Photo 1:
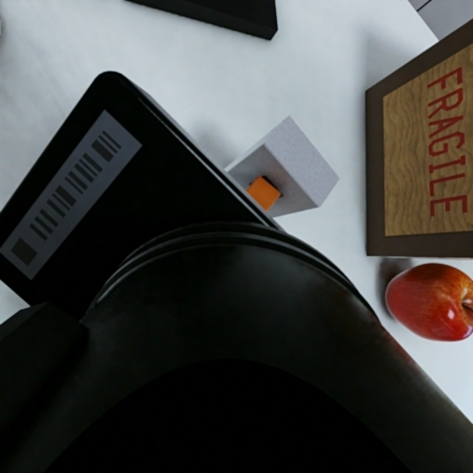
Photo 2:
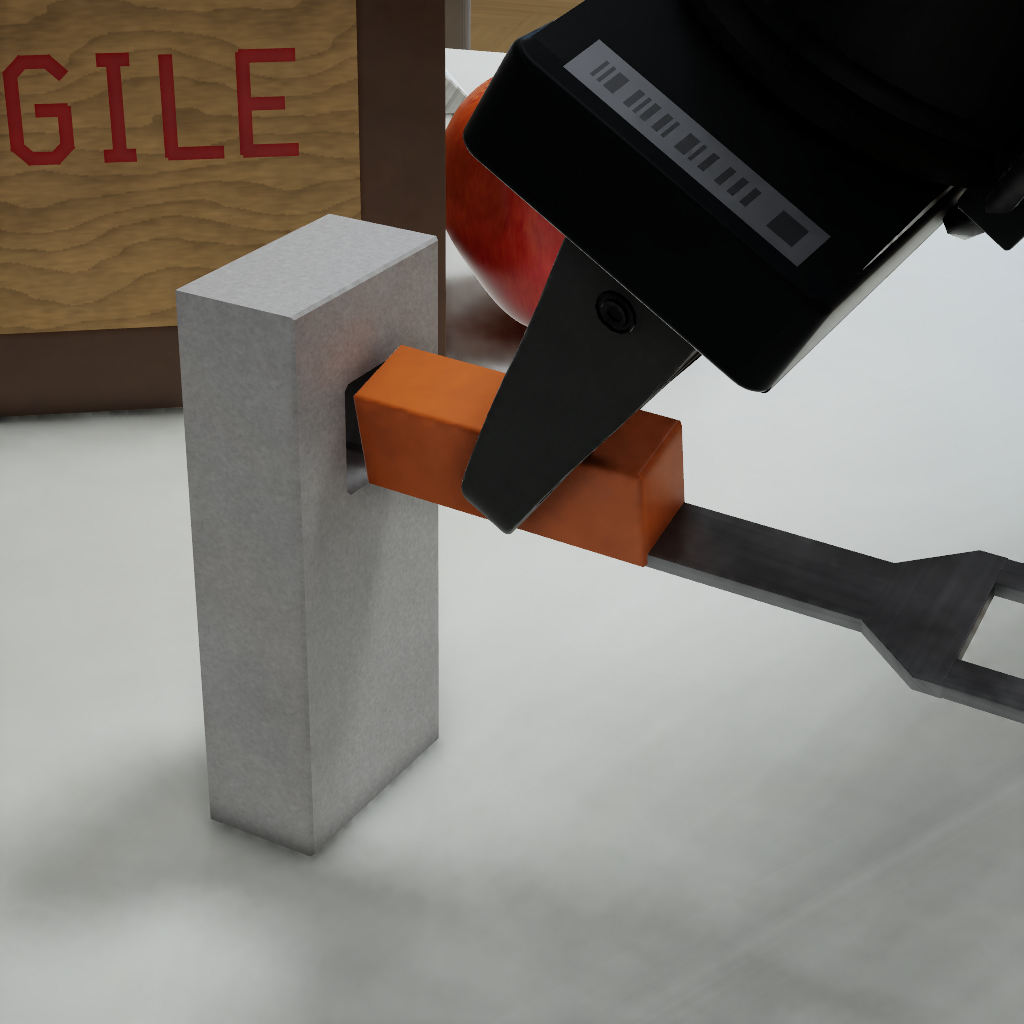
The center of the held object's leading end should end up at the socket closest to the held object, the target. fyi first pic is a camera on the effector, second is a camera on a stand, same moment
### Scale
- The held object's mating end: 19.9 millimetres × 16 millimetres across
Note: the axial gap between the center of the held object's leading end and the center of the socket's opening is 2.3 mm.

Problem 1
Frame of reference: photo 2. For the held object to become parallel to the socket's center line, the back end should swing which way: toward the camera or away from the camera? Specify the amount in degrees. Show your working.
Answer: If it were straight, the held object would be seen about 60° from end-on
It's seen about 62° from end-on
Its back end leans 62 - 60 = 2° away from the camera, so its leading end points toward the camera
=> Toward, 2 degrees
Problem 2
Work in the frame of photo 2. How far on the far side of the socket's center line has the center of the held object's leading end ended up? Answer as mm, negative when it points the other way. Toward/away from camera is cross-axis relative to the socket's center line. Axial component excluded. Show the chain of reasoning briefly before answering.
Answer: Photo 2: leading end at [382, 413], socket at [373, 424]
Photo 1: leading end at [265, 190], socket at [265, 189]
Let g be the gap along the axis, d the offset away from photo 2's camera, and s the offset downward in photo 2
s ≈ -2.2 mm
In photo 2 it looks 1.0 mm out along the axis: 0.87 g + 0.5 d = 1.0
In photo 1 it looks 0.2 mm across the axis (right is positive): 0.72 d - 0.69 s = 0.2
Solving: g = 2.2 mm, d = -1.8 mm
=> -1.8
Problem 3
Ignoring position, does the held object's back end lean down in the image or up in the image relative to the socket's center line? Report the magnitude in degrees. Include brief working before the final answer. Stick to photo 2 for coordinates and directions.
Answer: Leading end at [382, 413]
50 mm back along its center line: [647, 490]
If it were straight, that would be at [647, 481]
The difference has a component of 8.2 px down in the image
At about 6.28 px/mm, that's 8.2 / 6.28 = 1.3 mm
Its back end leans asin(1.3 / 50) = 1° that way, so its leading end points up in the image
=> Down, 1 degree
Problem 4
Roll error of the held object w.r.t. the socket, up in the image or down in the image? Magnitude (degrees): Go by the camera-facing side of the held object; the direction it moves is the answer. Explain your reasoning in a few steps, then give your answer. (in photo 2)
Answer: Across its leading end, its midline runs from [374, 367] to [389, 458]
Matched to the socket, that would run from [383, 359] to [381, 465]
So it's rolled about 15° down in the image
=> Down, 15 degrees
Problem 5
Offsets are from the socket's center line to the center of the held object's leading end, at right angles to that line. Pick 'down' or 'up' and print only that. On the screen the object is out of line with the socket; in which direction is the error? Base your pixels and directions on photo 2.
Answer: up
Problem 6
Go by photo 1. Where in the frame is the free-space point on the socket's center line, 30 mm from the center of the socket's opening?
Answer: [235, 226]
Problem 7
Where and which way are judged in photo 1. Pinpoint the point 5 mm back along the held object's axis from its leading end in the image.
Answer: [260, 196]
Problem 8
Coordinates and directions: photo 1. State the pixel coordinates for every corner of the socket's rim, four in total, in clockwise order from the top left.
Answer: [248, 183], [265, 174], [284, 196], [266, 202]
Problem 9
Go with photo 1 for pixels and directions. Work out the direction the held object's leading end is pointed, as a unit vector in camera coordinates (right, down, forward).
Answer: [0.60, -0.75, 0.28]
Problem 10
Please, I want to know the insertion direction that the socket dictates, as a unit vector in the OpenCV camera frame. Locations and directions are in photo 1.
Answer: [0.59, -0.74, 0.31]
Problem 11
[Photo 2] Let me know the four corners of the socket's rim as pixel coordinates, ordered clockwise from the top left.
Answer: [344, 386], [398, 352], [399, 460], [347, 497]
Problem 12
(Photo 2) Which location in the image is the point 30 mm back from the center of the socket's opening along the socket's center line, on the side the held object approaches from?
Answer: [526, 464]
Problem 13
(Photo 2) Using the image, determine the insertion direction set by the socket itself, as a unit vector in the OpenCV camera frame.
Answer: [-0.87, -0.24, 0.43]
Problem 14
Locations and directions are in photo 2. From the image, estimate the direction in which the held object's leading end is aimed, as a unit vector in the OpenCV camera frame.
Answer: [-0.87, -0.27, 0.41]
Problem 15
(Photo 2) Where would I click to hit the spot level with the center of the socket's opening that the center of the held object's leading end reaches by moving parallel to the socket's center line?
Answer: [371, 410]
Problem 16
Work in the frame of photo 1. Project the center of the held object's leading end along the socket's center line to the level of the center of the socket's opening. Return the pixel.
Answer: [267, 187]
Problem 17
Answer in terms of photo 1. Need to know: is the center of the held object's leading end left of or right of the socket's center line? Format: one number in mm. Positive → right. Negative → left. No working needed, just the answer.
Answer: 0.2
